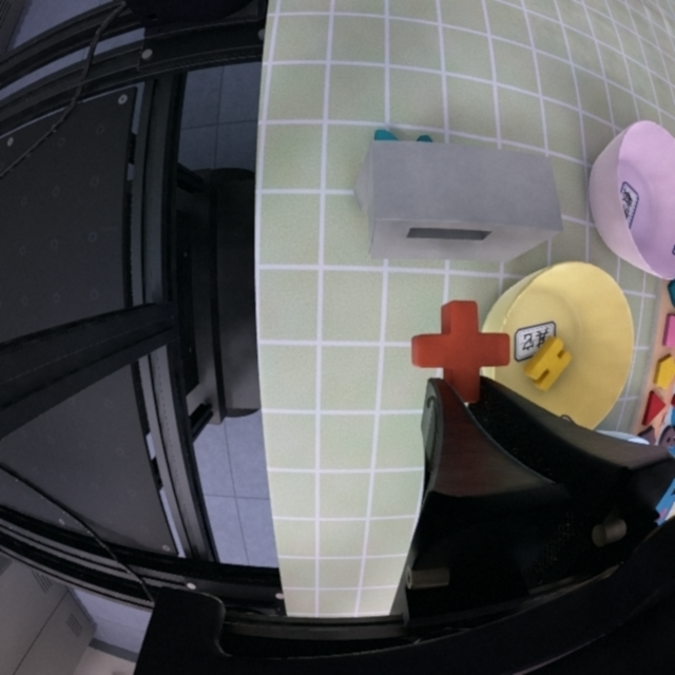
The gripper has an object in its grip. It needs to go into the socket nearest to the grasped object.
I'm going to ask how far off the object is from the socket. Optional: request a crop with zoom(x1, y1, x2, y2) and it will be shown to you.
zoom(260, 150, 580, 470)
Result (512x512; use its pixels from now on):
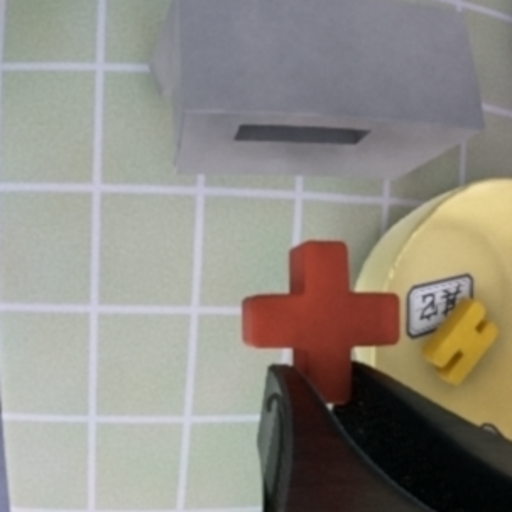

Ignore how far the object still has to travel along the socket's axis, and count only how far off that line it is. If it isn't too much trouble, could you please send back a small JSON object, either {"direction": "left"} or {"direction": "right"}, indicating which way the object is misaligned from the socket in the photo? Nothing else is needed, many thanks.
{"direction": "right"}

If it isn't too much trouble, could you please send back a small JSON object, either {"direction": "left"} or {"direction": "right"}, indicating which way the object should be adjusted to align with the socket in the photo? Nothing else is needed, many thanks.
{"direction": "left"}

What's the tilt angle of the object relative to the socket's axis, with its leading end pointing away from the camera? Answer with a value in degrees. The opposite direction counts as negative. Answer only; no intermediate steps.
1

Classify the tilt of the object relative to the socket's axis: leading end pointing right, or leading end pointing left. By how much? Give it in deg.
Left, 1°

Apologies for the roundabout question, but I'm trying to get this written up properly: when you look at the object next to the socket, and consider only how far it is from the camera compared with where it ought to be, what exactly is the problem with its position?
It's too close to the camera

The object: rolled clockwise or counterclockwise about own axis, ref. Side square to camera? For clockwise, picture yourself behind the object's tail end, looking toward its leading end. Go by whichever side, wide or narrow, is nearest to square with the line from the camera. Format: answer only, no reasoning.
Clockwise

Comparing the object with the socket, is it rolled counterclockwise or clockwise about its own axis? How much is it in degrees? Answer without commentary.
Clockwise, 2°

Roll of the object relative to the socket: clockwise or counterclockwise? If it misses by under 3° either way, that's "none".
none
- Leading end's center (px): (316, 243)
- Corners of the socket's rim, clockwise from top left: (240, 123), (373, 129), (355, 145), (232, 140)
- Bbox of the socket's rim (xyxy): [232, 123, 373, 145]
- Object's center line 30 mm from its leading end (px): (320, 386)
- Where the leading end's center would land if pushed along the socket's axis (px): (309, 121)
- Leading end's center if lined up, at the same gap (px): (308, 248)
